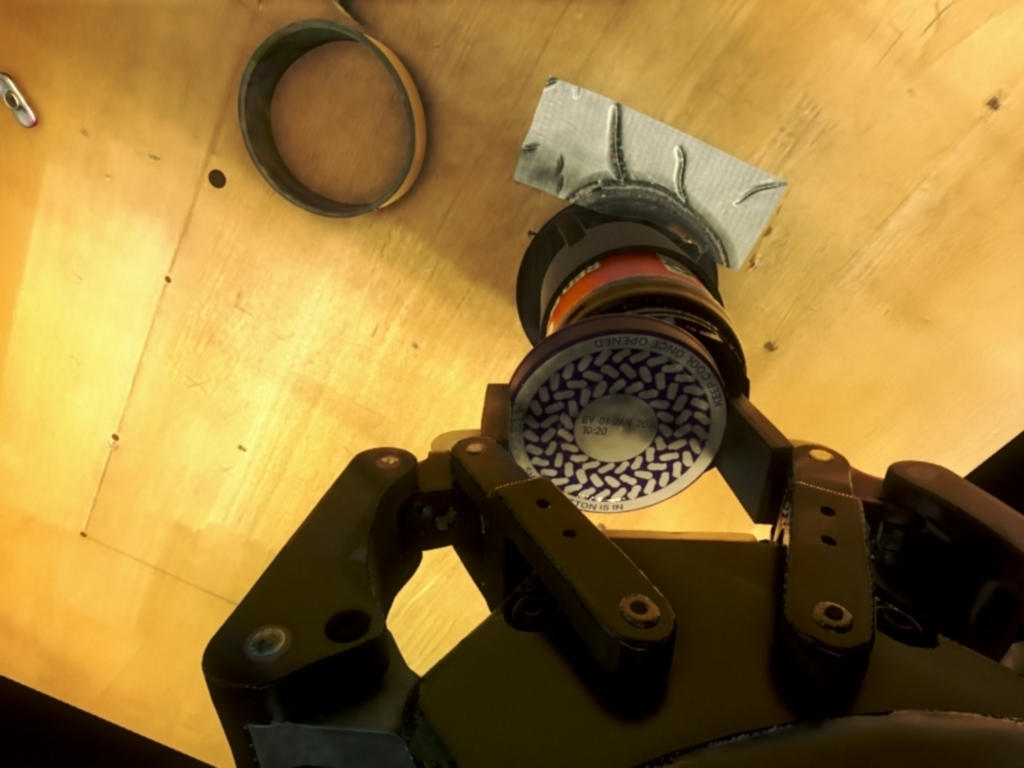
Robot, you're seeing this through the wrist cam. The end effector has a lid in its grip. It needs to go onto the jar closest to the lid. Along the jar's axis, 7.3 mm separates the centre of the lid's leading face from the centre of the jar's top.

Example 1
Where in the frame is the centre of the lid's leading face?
(611, 413)
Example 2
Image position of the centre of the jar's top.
(653, 412)
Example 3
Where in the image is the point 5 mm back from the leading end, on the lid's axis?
(613, 423)
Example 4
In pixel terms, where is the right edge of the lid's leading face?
(721, 386)
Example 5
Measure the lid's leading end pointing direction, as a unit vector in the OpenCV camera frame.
[0.01, -0.51, 0.86]
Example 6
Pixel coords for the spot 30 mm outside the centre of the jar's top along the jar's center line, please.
(670, 466)
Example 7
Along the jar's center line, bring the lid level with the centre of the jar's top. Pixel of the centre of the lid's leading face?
(609, 402)
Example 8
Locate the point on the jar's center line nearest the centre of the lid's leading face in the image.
(657, 424)
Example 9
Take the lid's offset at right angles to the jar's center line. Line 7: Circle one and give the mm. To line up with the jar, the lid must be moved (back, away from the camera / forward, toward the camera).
Back, away from the camera, 6.9 mm
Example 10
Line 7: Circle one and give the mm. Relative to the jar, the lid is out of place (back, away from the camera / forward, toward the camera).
Forward, toward the camera, 6.9 mm
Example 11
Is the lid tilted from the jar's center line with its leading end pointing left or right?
Left
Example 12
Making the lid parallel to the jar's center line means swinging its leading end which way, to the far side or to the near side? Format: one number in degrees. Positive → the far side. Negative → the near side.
6
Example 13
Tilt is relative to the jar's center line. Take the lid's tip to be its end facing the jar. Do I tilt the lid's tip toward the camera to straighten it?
No.
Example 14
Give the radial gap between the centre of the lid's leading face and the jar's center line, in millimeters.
14.3 mm
